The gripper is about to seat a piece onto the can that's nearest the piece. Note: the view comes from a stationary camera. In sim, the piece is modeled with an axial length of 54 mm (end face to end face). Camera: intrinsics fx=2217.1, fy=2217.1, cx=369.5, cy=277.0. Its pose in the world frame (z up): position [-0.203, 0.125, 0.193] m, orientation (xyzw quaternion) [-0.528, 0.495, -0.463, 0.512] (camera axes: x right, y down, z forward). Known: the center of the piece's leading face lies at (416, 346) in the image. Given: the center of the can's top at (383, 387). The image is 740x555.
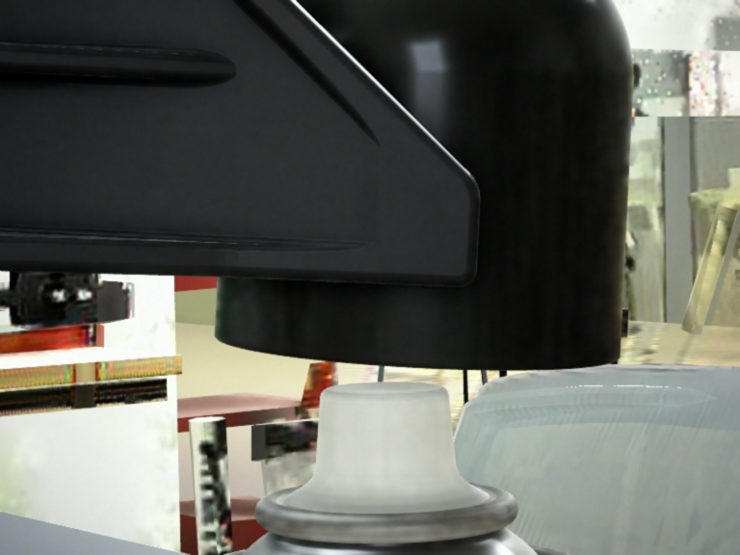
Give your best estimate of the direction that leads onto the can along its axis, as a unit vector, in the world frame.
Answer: [0.00, 0.00, -1.00]
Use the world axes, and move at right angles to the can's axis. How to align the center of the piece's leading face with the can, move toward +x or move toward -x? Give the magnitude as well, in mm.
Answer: 9.1 mm -x
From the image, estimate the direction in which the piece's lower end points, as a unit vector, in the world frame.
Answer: [0.02, 0.07, -1.00]
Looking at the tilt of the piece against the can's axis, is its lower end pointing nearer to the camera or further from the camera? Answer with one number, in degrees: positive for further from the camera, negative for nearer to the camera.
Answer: 1
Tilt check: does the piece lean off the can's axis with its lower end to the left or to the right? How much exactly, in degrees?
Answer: 4 deg left
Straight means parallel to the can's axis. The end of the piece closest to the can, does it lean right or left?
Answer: It leans left.
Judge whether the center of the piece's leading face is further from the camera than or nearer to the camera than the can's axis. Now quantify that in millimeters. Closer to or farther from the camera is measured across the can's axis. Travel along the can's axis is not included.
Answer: 8.9 mm further
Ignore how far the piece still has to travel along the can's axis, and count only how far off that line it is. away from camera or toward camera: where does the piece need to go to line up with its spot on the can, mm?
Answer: toward camera, 8.9 mm
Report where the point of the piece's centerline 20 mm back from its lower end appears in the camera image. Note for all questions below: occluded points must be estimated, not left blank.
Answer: (424, 191)
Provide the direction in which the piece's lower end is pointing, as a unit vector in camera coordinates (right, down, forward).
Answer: [-0.05, 1.00, 0.07]
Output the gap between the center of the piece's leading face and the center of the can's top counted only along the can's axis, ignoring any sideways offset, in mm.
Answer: 4.3
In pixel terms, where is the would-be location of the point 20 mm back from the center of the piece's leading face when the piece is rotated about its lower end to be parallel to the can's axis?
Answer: (414, 191)
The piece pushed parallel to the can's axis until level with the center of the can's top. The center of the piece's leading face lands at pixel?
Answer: (417, 379)
